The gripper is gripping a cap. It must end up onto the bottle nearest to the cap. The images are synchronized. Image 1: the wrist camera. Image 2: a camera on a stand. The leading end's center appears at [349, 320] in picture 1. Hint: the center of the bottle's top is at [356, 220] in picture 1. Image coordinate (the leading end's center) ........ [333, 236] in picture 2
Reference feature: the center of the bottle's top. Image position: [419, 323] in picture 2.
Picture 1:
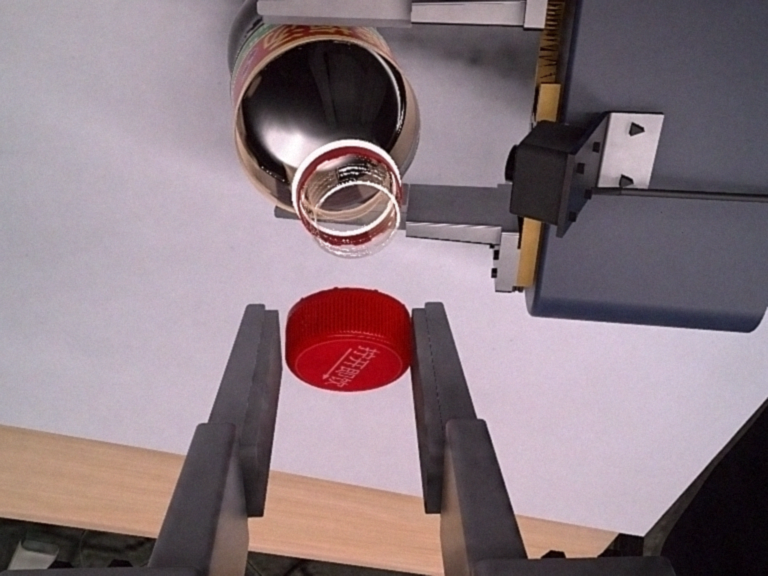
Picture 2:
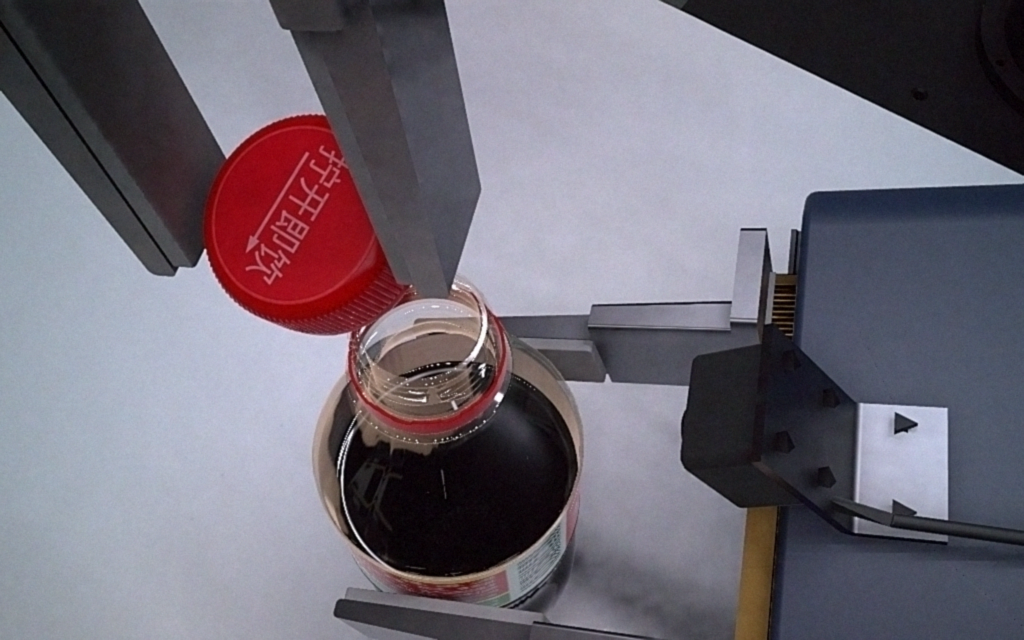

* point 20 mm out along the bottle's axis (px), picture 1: [368, 260]
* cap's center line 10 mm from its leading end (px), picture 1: [348, 356]
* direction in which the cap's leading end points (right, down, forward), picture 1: [-0.02, -0.83, 0.56]
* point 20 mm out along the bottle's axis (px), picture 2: [406, 264]
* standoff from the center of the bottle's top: 35.5 mm
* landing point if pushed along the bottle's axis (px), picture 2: [370, 346]
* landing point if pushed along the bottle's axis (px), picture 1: [329, 242]
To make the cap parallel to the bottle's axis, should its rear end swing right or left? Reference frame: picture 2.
right
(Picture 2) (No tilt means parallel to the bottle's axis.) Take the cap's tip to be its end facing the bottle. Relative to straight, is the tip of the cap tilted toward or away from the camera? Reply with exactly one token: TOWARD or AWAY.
AWAY
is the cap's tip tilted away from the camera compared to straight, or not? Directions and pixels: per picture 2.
yes
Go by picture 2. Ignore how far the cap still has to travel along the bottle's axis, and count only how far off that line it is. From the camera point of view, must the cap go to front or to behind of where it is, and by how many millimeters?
To behind, 1.9 mm
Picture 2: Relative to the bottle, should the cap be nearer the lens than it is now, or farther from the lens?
Farther
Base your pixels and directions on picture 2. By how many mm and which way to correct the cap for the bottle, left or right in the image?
9.6 mm right
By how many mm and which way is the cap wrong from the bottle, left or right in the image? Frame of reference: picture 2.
9.6 mm left
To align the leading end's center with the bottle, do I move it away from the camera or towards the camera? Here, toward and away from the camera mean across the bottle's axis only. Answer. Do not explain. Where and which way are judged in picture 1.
towards
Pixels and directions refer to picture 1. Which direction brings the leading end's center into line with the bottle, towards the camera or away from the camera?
towards
